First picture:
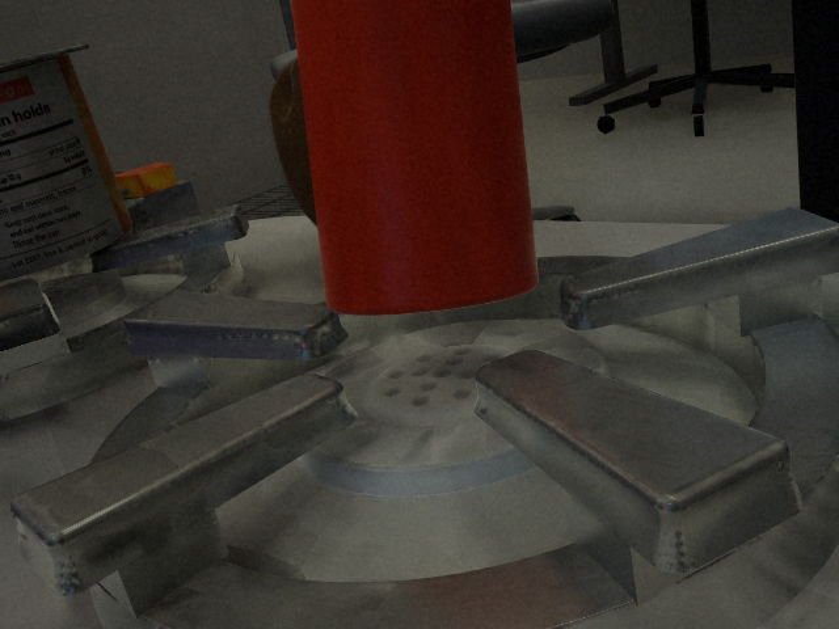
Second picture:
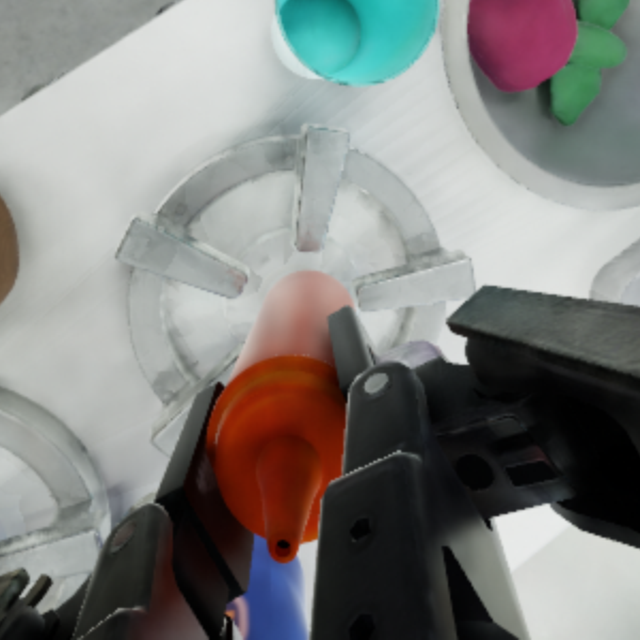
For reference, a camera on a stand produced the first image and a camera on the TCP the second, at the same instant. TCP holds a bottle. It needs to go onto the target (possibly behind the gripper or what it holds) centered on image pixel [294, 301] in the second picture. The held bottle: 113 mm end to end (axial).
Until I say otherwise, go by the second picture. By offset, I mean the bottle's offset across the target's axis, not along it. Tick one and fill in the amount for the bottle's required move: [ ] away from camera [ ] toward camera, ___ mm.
Toward camera, 1 mm
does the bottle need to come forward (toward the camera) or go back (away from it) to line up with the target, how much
forward, 1 mm
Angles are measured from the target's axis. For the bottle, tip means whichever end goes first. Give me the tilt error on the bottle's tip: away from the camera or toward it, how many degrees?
Away from the camera, 11.1°
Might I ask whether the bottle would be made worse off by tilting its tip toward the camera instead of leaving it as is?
No
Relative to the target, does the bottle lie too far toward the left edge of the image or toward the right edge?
It lies too far toward the right edge.
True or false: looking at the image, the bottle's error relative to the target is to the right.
True
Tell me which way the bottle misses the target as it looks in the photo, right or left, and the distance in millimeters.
Right, 3 millimeters
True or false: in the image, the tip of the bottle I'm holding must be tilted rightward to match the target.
False
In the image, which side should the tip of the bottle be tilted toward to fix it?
Left
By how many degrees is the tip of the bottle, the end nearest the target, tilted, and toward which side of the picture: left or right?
8.0° to the right
